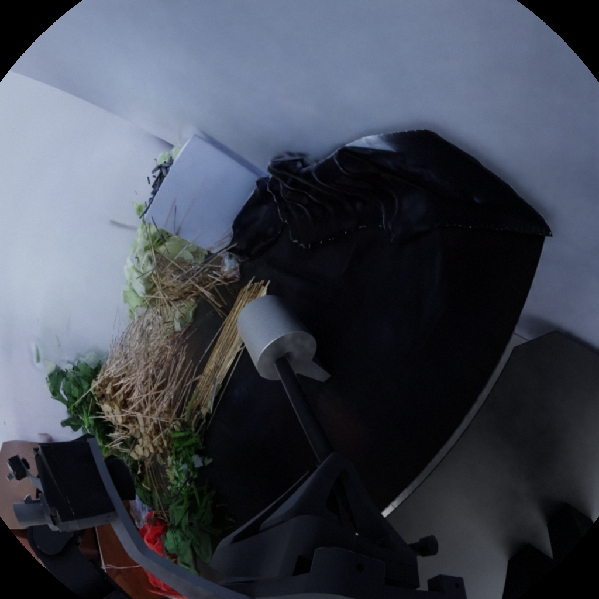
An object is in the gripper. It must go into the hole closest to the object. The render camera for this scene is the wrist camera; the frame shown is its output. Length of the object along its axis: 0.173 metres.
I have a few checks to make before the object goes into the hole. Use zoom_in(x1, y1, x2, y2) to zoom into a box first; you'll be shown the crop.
zoom_in(220, 310, 320, 410)
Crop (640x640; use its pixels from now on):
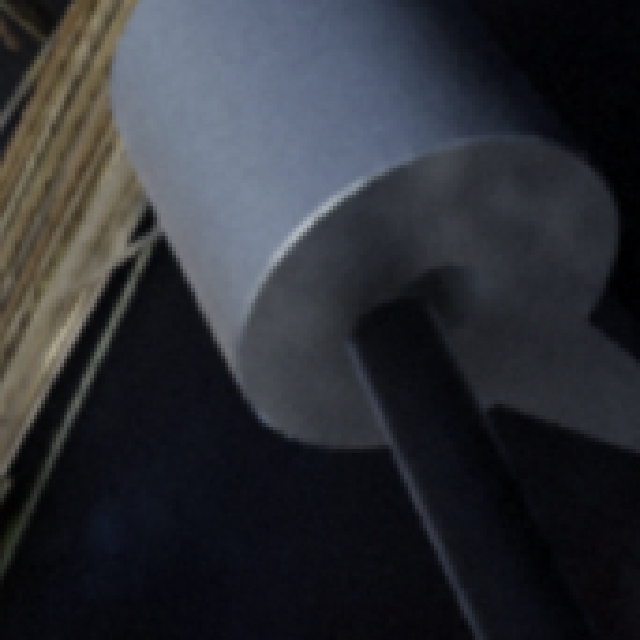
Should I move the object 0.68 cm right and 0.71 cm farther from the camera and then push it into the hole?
No. Tilt the object's back end 5° right and 3° farther from the camera, pivoting on its leading end. Then make that move, and slide it straight in.
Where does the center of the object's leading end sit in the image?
(393, 333)
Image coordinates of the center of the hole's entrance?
(436, 305)
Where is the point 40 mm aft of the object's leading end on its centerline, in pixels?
(506, 576)
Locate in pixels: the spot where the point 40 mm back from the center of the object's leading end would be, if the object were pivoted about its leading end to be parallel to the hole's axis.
(538, 567)
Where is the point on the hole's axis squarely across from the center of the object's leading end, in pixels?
(455, 333)
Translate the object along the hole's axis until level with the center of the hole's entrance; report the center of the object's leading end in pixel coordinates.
(375, 304)
